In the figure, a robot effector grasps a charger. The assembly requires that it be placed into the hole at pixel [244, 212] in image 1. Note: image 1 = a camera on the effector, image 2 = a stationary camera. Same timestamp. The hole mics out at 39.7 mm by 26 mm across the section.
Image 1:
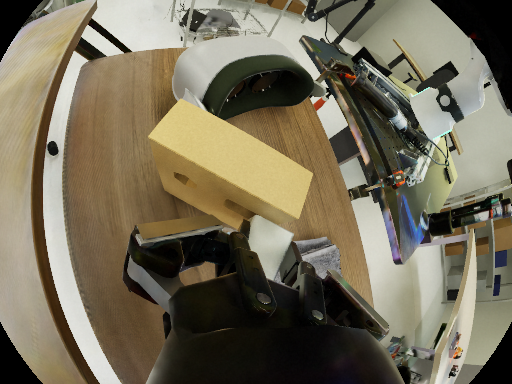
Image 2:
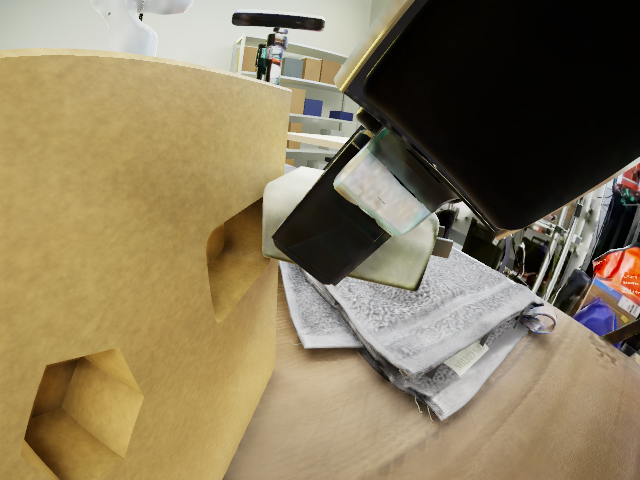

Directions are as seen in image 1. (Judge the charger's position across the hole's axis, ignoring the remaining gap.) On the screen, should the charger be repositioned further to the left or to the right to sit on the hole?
It should be repositioned further to the left.
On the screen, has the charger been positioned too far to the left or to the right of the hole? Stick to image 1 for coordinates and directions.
It has been positioned too far to the right.
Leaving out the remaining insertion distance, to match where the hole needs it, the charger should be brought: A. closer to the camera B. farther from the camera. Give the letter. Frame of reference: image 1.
A
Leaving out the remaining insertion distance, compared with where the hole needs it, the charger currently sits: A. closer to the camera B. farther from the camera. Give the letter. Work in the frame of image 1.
B
